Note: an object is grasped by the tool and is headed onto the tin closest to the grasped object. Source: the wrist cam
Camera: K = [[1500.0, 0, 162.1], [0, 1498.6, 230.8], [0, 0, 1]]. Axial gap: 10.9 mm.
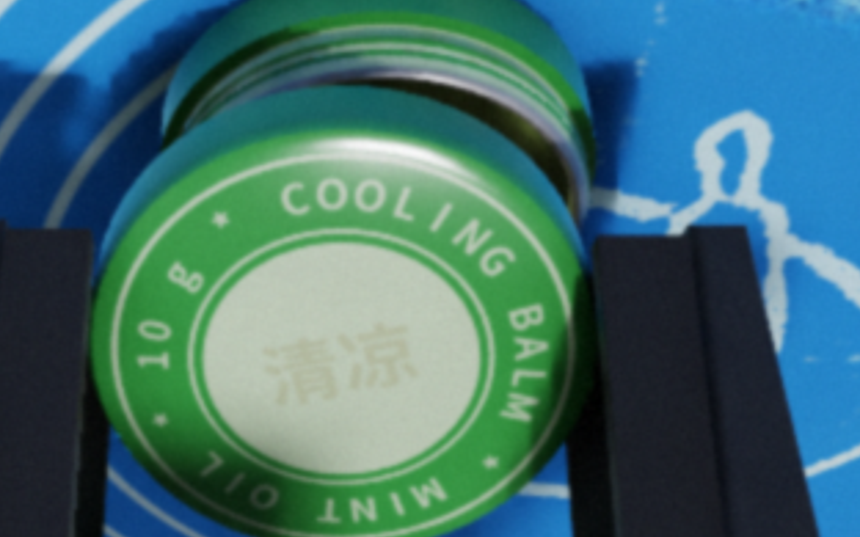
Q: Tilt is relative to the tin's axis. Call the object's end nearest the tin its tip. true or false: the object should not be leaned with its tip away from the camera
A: true
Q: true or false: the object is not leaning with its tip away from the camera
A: false
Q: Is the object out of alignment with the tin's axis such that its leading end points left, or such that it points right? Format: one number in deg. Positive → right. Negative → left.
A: -1
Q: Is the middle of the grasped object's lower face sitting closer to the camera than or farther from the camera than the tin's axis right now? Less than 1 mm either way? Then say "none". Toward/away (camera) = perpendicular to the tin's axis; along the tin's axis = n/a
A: none
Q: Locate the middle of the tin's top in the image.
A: x=375, y=223
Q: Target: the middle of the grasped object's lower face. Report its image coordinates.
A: x=337, y=311
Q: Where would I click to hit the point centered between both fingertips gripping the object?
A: x=336, y=268
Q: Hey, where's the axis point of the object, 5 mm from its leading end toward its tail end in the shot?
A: x=338, y=339
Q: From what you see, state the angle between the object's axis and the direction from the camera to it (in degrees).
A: 31°
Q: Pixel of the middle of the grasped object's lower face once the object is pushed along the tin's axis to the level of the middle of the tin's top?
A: x=336, y=225
